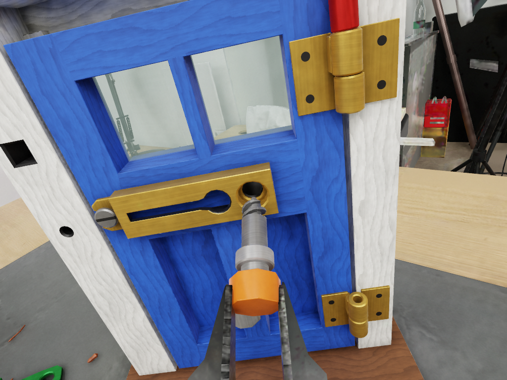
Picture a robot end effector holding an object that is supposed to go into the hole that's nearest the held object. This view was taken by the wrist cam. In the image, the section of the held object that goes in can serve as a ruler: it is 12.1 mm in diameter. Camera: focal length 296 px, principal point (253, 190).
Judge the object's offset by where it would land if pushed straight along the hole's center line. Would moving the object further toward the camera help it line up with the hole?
No
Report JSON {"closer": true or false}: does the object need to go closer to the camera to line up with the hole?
{"closer": false}
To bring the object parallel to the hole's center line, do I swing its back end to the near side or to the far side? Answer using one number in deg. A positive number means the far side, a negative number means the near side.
-22
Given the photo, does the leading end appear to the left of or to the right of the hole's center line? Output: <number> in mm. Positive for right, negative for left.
+0.7
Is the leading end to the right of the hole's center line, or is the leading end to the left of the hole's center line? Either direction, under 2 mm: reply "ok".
ok
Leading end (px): (253, 197)
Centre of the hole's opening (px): (252, 195)
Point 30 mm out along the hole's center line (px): (253, 225)
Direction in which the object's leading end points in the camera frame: [-0.01, -0.77, 0.64]
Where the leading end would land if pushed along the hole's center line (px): (253, 181)
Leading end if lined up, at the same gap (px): (252, 212)
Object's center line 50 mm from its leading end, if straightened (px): (255, 266)
